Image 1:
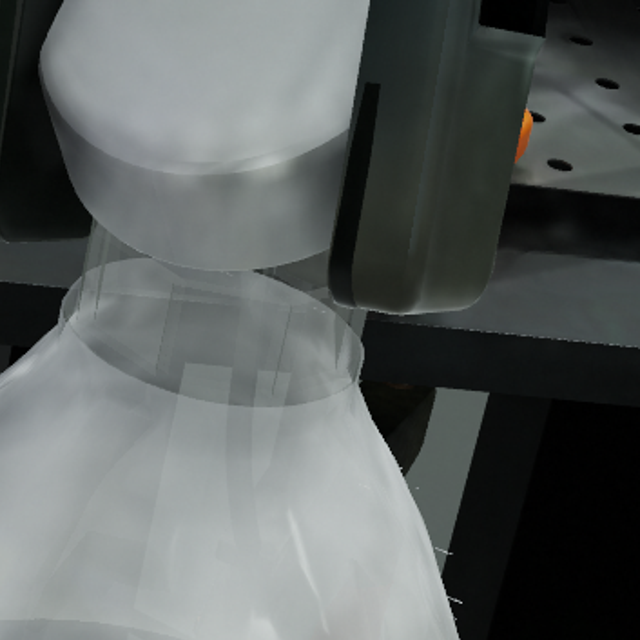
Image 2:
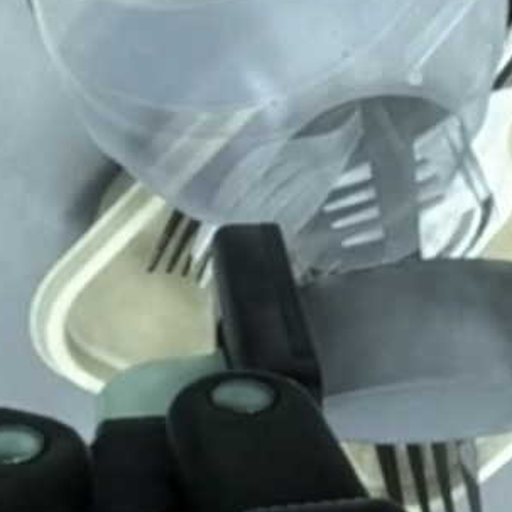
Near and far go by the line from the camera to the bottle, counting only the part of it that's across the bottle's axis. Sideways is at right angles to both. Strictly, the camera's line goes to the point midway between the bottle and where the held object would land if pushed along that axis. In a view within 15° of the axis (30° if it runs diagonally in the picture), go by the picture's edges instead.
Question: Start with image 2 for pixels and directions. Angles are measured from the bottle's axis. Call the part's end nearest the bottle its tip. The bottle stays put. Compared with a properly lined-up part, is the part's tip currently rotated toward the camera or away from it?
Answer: The tip is rotated 25° toward the camera.
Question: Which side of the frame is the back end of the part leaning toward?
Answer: Left
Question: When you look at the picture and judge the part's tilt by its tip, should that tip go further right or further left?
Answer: The tip should go further left.
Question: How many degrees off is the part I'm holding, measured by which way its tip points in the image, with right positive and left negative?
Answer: 20°
